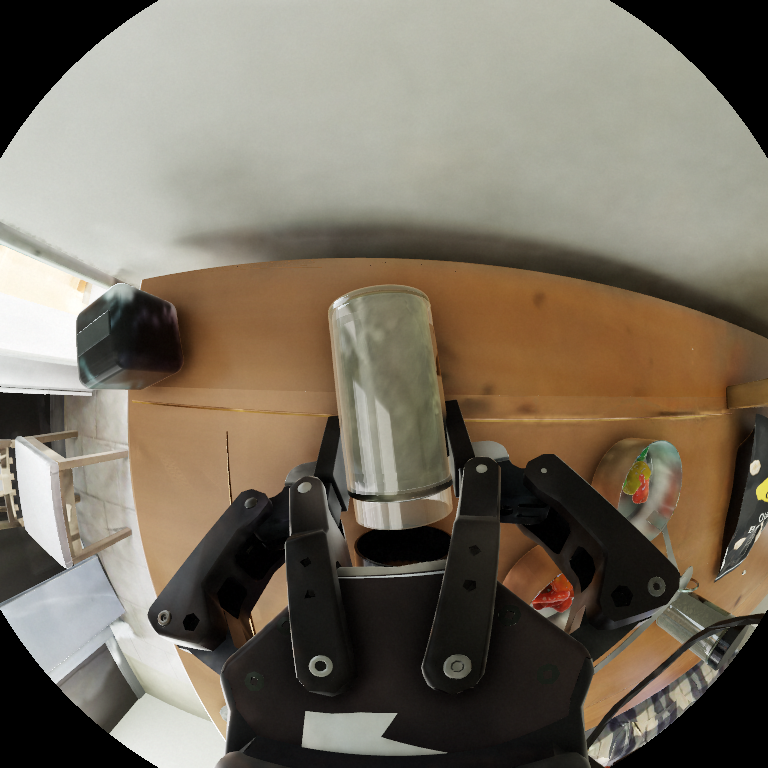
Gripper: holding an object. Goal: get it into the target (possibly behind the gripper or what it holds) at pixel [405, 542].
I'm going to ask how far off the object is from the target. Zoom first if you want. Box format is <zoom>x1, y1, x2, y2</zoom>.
<zoom>250, 280, 650, 680</zoom>
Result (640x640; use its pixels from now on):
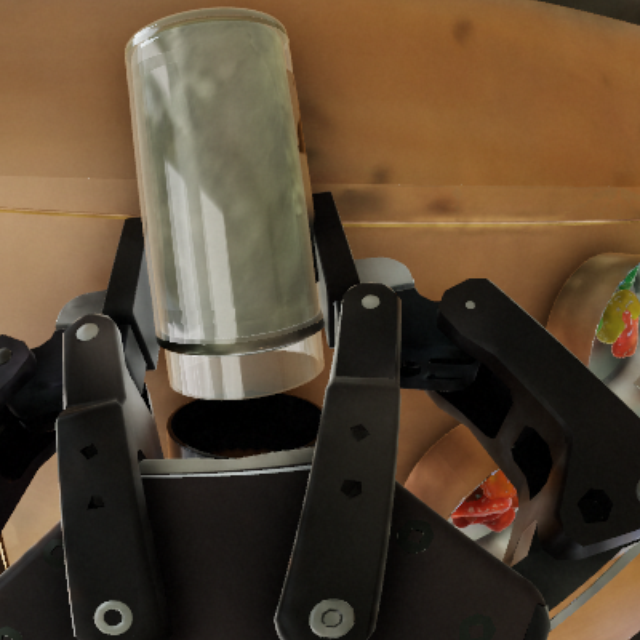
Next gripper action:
Tilt the object's rear end 6 deg to the right and 3 deg nearer to the camera, pivoting on its leading end. Shift the object 3.9 mm further from the camera. Then guide it straight in.
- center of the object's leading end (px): [246, 371]
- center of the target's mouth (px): [248, 420]
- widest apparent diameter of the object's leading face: 155 px
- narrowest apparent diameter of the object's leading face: 47 px
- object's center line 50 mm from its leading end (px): [223, 180]
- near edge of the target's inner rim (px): [248, 458]
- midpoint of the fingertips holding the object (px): [232, 231]
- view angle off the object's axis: 72 deg
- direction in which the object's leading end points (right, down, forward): [0.12, 0.99, -0.11]
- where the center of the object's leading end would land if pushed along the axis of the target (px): [247, 426]
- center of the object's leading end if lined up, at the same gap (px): [247, 366]
